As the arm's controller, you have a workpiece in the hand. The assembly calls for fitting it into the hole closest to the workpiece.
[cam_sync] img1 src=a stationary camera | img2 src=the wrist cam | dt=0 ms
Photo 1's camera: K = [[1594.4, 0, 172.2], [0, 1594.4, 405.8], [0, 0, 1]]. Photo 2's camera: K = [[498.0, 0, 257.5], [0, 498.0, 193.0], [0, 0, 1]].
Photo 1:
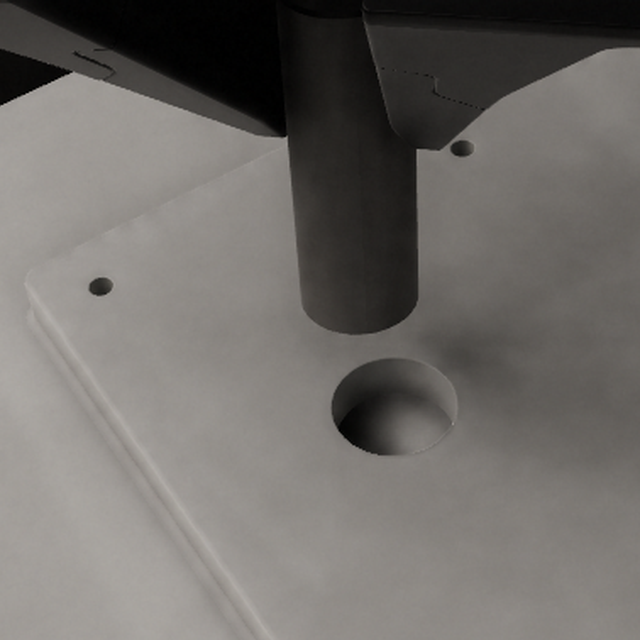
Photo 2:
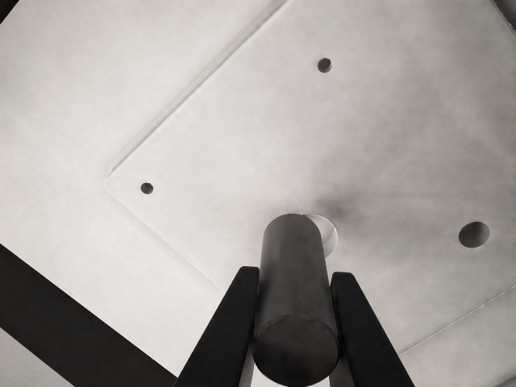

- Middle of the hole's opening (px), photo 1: [394, 405]
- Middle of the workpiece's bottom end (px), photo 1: [359, 297]
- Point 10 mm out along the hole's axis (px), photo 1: [391, 359]
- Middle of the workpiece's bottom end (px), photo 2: [292, 240]
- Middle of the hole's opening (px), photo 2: [308, 239]
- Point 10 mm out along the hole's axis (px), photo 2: [310, 257]
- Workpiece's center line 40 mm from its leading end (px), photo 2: [295, 324]
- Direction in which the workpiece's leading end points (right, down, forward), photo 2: [0.05, -0.33, 0.94]
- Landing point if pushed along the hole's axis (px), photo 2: [290, 216]
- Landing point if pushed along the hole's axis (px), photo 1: [364, 358]
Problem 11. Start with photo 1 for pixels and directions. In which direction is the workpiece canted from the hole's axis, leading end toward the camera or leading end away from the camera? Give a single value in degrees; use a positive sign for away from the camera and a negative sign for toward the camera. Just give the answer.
-7
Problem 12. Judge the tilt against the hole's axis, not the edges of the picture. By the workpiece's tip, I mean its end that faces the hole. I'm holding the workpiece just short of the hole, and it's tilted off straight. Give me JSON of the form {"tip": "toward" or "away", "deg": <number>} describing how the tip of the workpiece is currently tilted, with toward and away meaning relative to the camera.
{"tip": "toward", "deg": 7}
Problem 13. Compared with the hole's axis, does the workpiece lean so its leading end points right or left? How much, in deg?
Left, 1°
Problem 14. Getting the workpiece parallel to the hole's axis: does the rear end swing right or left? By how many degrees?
Left, 1°
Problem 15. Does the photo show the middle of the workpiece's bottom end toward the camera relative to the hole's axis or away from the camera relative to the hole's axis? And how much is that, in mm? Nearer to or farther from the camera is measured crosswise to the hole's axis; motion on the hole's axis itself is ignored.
Away, 8.7 mm
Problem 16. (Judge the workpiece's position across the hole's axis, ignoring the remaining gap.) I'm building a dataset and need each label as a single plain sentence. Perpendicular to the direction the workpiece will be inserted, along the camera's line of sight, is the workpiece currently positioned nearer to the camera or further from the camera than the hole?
It is positioned further from the camera.
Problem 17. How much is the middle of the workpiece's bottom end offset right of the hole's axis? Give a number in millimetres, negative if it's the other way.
-3.8
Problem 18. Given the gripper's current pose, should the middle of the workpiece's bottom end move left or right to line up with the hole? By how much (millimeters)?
Right, 3.8 mm
